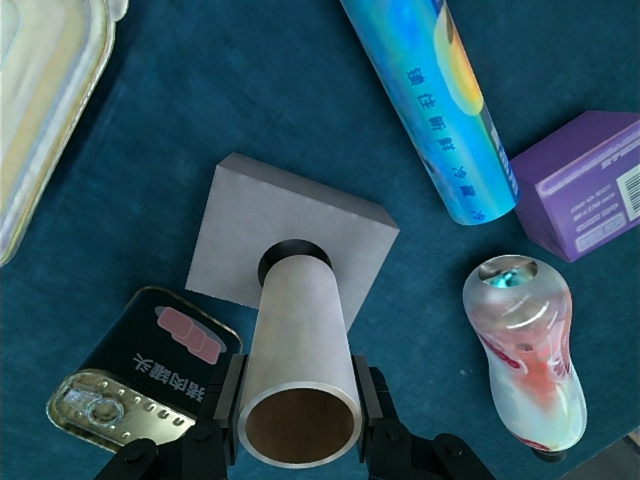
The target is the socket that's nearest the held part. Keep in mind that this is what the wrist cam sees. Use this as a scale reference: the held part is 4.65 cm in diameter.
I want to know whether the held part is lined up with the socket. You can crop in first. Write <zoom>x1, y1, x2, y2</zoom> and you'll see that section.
<zoom>100, 140, 440, 480</zoom>
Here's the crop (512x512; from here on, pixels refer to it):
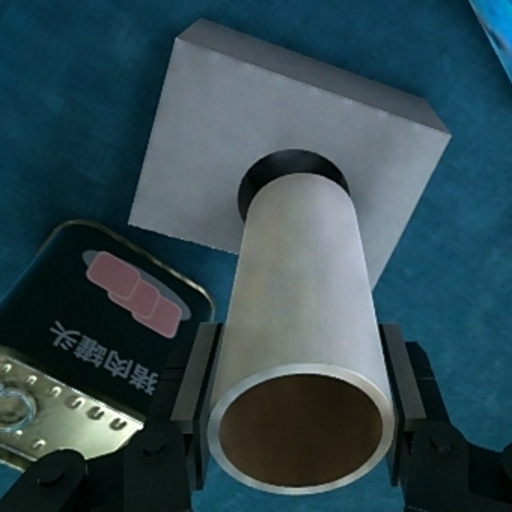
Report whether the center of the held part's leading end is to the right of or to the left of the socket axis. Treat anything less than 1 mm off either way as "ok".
Right
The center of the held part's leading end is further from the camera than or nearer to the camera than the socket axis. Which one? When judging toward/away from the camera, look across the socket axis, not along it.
Further
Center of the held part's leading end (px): [301, 222]
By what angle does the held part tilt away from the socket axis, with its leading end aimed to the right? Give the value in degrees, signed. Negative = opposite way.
0
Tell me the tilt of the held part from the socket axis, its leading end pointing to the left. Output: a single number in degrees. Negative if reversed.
0
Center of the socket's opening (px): [294, 201]
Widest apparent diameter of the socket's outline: 113 px
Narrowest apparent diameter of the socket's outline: 99 px
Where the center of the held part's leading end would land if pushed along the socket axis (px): [301, 220]
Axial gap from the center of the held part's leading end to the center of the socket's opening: 1.8 mm
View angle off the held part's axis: 32°
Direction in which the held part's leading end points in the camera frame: [-0.05, -0.40, 0.92]
